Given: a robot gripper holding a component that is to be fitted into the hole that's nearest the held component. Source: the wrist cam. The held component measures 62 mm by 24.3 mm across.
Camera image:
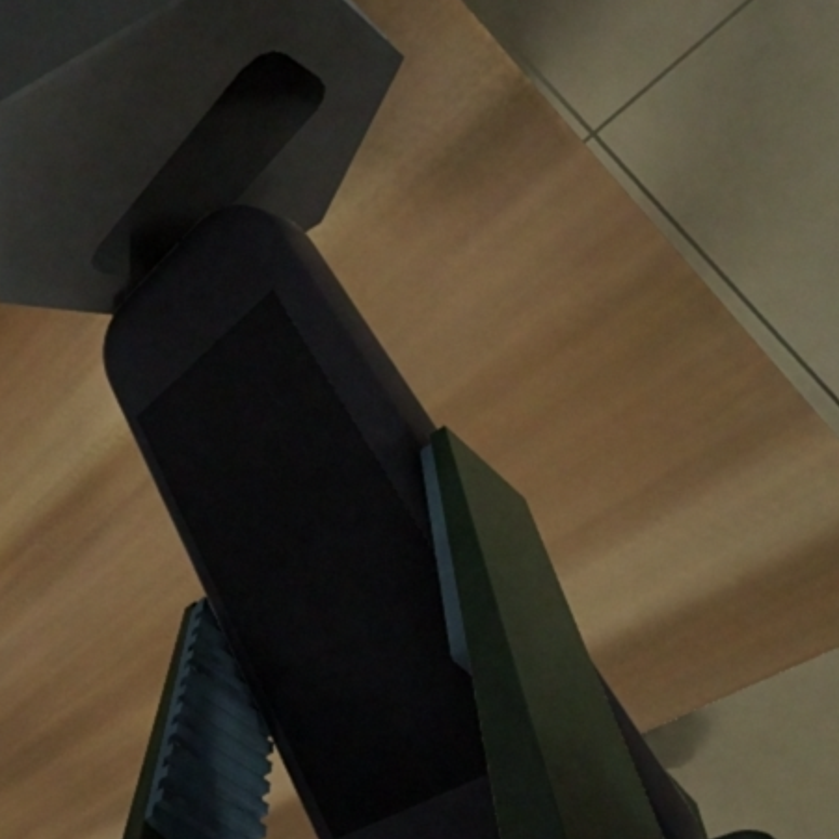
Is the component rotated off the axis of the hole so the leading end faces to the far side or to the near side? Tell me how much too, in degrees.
far side, 2°
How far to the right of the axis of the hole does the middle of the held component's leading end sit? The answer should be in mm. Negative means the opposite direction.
-16.7
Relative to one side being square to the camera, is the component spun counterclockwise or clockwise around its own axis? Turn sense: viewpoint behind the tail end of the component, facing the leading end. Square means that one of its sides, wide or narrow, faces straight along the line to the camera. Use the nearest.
counterclockwise
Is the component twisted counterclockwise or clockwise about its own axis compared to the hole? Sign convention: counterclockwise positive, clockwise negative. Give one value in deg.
-1
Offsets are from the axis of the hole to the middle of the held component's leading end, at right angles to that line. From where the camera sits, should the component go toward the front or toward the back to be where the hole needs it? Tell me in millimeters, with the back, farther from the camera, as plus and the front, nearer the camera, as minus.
-20.2 mm
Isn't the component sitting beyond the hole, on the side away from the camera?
Yes
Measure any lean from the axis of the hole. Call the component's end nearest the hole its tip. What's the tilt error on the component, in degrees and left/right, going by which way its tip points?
3° right
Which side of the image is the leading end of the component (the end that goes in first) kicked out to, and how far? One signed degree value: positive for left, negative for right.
-3°
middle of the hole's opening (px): (205, 180)
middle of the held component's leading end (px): (181, 267)
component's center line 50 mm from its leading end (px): (271, 430)
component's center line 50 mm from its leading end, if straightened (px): (281, 426)
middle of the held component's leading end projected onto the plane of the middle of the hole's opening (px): (174, 257)
